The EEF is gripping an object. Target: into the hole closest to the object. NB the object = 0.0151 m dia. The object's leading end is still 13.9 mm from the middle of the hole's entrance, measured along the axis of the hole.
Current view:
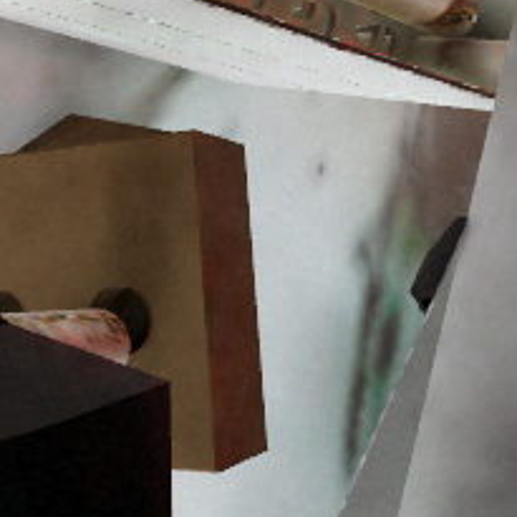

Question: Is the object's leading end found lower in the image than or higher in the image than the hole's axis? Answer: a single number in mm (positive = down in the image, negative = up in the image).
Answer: 4.8

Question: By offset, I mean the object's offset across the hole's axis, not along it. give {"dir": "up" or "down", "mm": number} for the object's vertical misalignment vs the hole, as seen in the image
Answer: {"dir": "down", "mm": 4.8}

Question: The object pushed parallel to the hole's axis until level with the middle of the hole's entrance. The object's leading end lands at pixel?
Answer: (127, 340)

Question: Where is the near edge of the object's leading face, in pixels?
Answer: (130, 340)

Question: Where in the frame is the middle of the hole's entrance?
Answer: (118, 320)

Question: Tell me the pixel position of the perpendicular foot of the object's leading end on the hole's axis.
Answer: (90, 322)

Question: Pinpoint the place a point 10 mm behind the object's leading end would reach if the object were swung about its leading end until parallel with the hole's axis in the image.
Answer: (77, 346)

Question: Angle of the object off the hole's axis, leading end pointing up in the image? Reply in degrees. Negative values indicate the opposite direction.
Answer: 0

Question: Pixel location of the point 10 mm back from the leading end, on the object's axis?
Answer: (77, 346)

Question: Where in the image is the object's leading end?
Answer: (99, 343)
